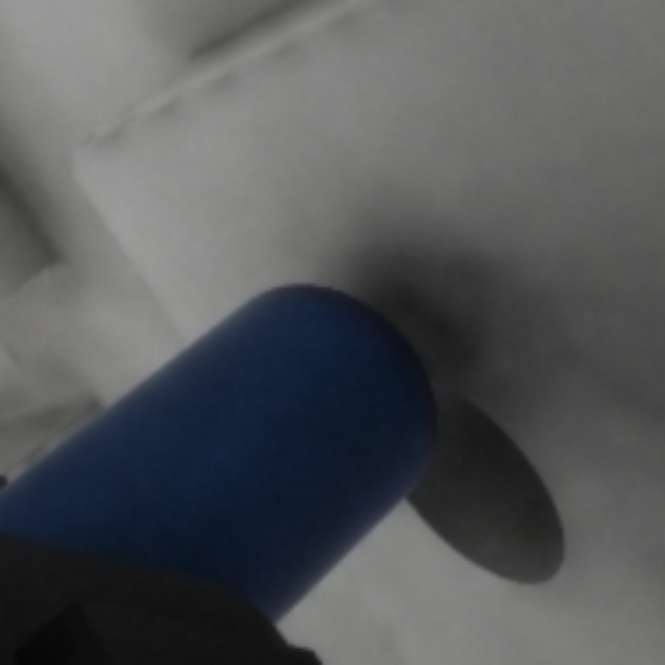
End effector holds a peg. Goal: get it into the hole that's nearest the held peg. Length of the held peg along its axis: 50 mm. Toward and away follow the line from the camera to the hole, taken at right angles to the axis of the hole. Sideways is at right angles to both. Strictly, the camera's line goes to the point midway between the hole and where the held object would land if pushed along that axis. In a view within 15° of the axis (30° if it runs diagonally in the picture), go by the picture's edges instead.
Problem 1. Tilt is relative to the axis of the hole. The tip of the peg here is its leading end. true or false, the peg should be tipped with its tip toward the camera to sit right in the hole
true
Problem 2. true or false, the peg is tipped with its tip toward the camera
false
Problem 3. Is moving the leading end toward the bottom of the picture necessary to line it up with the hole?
yes
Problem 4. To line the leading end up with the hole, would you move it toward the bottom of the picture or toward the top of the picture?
down
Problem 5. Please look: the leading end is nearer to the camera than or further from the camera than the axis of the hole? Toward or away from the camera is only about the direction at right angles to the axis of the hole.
nearer
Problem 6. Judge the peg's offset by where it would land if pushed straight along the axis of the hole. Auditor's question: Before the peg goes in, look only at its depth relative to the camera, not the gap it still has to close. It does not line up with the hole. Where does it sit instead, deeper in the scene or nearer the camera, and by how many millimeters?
Nearer the camera, 7 mm
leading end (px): (326, 397)
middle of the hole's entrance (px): (463, 481)
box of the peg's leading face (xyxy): [216, 281, 441, 511]
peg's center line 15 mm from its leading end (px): (216, 493)
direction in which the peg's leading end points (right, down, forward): [0.52, -0.31, 0.80]
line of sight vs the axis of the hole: 61.8°
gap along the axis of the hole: 7 mm
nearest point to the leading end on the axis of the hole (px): (392, 544)
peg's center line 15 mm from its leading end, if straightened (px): (160, 535)
